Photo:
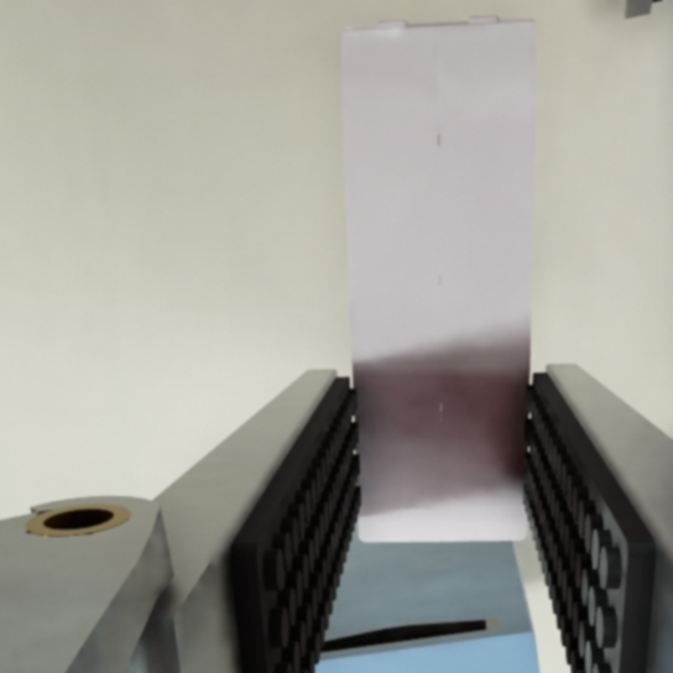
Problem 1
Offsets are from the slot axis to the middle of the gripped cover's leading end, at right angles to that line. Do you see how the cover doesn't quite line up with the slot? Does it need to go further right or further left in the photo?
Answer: It needs to go further left.

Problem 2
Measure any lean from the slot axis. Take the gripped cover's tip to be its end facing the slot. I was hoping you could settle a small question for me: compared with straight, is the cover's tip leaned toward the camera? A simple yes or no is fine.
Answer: Yes

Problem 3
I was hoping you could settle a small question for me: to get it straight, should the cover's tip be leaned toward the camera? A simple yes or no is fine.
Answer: No

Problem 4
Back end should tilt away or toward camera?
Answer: toward

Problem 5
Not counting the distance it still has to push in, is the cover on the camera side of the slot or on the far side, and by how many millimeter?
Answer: On the far side, 3.9 mm.

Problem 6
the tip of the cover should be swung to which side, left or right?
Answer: right

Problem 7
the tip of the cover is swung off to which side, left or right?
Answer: left
